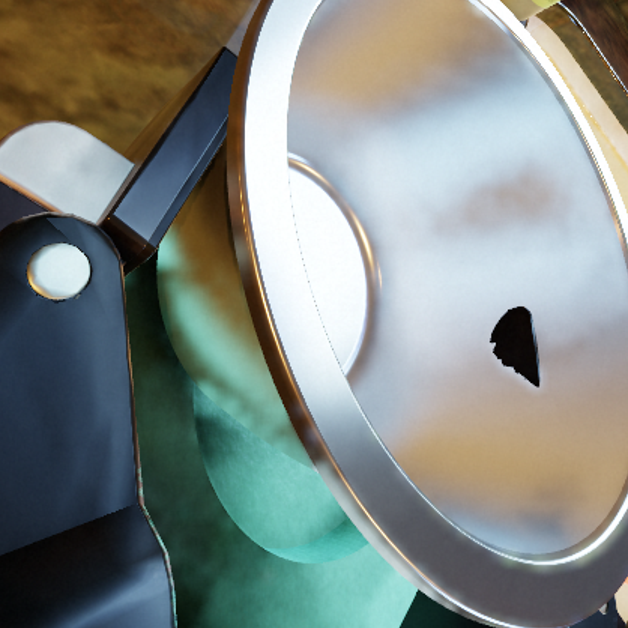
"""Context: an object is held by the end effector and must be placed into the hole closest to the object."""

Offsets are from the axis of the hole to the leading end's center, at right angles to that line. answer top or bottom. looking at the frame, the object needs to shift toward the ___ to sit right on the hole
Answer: bottom

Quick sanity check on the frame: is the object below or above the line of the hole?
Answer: Above

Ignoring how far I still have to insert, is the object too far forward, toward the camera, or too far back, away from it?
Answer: It's too far forward.

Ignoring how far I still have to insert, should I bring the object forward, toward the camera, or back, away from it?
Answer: I should bring it back.
